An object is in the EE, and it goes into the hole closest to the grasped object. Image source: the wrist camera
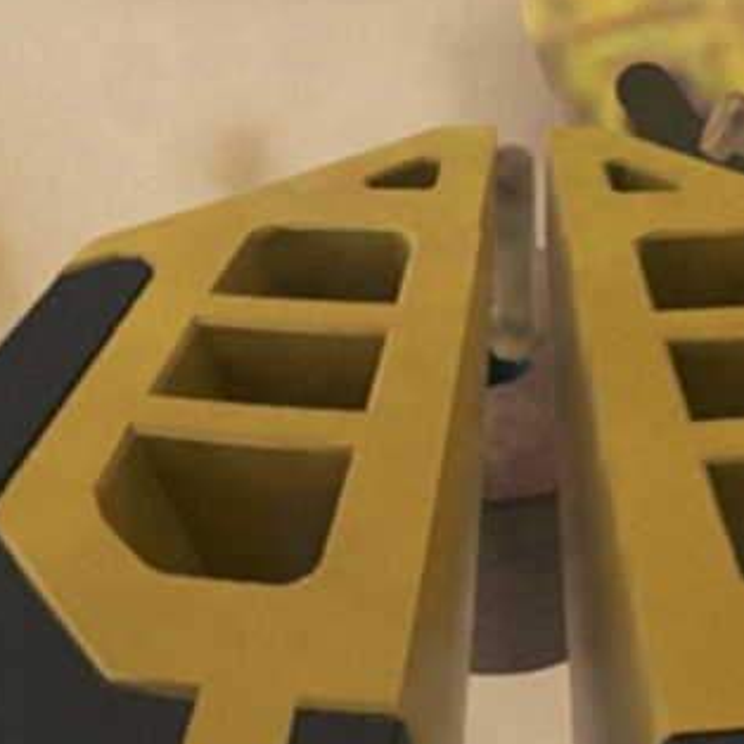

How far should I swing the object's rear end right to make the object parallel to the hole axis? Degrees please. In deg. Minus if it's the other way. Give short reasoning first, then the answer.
Leading end at (519, 336)
20 mm back along its center line: (512, 191)
If it were straight, that would be at (517, 176)
The difference has a component of 5.0 px left
At about 11.58 px/mm, that's 5.0 / 11.58 = 0.4 mm
Its rear end leans asin(0.4 / 20) = 1° that way, so its leading end points right
So: 1
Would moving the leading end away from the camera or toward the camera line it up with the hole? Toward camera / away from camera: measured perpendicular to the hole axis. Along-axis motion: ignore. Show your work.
Leading end at (519, 336), hole at (489, 357)
Gap along the axis ≈ 4.9 mm
Pushed straight in, it lands at (519, 369)
Its miss has a component of 12.7 px toward the camera
Scale that way ≈ 6.96 px/mm
Offset = 12.7 / 6.96 = 1.8 mm
So: away
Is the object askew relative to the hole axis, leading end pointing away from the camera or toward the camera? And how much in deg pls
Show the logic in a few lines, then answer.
If it were straight, the object would be seen about 45° from end-on
It's seen about 39° from end-on
Its rear end leans 45 - 39 = 6° toward the camera, so its leading end points away from the camera
So: 6 degrees away
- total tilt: 6 degrees
